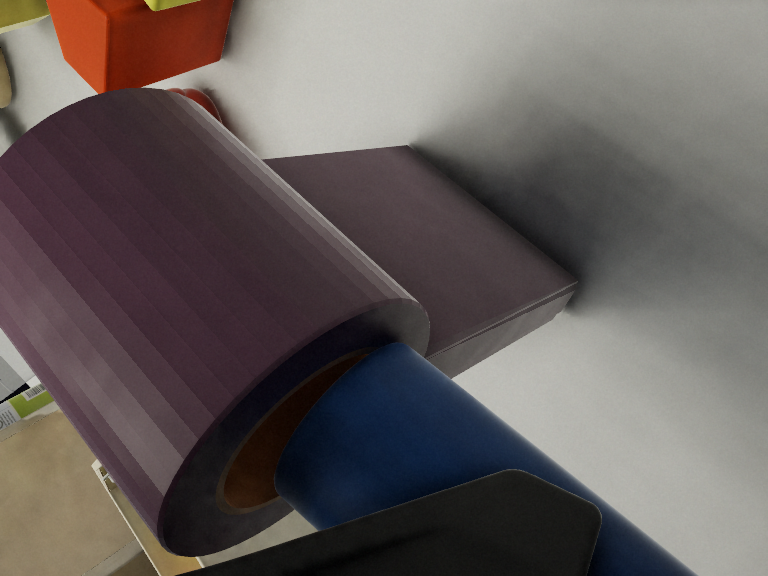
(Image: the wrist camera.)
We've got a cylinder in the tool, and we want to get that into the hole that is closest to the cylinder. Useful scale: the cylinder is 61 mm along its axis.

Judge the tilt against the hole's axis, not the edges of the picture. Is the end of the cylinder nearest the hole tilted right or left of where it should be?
left
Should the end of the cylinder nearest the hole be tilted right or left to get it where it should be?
right
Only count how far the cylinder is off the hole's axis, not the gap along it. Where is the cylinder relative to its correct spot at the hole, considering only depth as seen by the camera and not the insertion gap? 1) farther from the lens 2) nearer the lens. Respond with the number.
1
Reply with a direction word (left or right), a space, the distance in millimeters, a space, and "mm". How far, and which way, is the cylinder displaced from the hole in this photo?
right 5.3 mm
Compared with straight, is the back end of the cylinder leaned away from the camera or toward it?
Away from the camera
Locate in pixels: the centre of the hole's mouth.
(309, 433)
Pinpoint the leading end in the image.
(342, 416)
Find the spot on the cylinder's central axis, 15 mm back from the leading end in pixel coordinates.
(416, 481)
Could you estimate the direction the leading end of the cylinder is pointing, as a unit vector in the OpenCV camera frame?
[-0.74, -0.58, 0.35]
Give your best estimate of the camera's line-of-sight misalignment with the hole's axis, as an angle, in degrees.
70°
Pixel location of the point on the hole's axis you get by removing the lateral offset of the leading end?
(314, 438)
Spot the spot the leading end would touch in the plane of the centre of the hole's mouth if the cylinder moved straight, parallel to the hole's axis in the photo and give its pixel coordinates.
(337, 411)
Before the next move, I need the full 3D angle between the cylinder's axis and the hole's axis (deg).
5°
